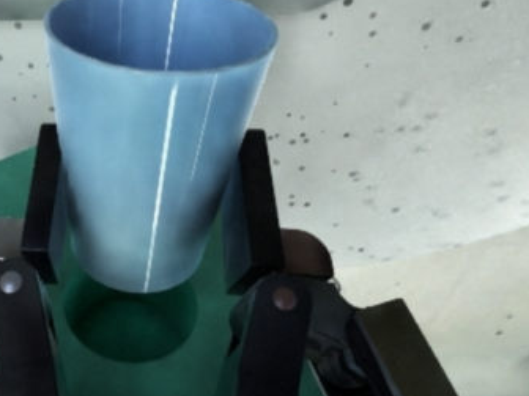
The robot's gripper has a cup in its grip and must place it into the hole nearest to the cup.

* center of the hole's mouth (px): [130, 301]
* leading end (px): [136, 244]
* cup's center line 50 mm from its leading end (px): [152, 90]
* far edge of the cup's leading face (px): [141, 203]
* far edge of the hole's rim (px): [136, 249]
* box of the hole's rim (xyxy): [62, 249, 198, 362]
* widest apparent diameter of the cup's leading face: 131 px
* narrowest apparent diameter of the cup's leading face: 91 px
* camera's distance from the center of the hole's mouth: 17.1 cm
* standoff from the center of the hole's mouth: 24.6 mm
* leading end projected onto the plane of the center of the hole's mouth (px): [130, 293]
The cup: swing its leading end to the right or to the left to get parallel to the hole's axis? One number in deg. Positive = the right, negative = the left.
-1
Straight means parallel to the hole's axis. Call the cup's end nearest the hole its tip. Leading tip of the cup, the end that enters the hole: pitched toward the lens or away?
Toward the lens
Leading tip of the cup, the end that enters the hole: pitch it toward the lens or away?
Away
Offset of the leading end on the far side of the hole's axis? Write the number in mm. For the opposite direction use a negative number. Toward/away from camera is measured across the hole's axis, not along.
3.1
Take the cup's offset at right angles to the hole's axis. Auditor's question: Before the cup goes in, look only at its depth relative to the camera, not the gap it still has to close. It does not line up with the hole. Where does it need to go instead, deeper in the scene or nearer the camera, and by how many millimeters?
Nearer the camera, 3.1 mm
